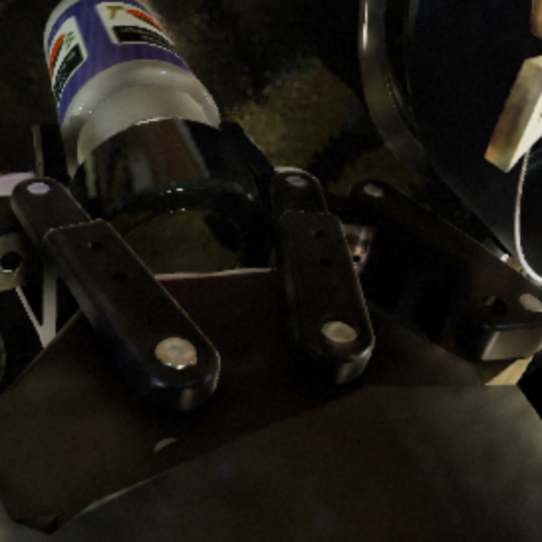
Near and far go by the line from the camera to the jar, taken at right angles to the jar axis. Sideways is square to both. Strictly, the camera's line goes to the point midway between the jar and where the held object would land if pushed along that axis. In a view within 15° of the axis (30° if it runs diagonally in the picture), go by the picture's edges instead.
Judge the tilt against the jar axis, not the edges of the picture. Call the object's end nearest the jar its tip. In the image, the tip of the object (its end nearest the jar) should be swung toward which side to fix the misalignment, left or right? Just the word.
left
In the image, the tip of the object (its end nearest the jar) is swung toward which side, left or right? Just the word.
right
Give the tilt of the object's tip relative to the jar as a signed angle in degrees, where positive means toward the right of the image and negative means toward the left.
+3°
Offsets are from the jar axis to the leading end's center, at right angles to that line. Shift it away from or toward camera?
Away
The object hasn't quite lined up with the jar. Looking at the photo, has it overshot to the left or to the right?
It has overshot to the left.
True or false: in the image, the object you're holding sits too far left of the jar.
True
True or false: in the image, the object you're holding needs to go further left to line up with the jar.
False
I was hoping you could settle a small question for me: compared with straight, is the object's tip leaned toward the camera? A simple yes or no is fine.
Yes
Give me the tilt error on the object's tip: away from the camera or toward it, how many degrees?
Toward the camera, 7°
